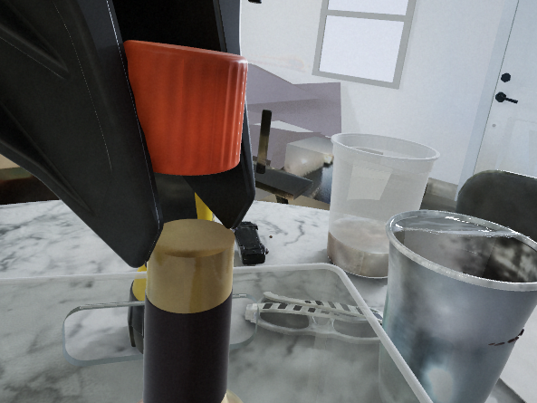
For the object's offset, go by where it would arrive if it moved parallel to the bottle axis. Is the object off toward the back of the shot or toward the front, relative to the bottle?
Toward the front
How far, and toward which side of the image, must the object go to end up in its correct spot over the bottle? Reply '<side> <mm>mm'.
right 3.0mm
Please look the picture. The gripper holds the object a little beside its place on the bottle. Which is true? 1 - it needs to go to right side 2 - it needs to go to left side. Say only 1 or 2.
1
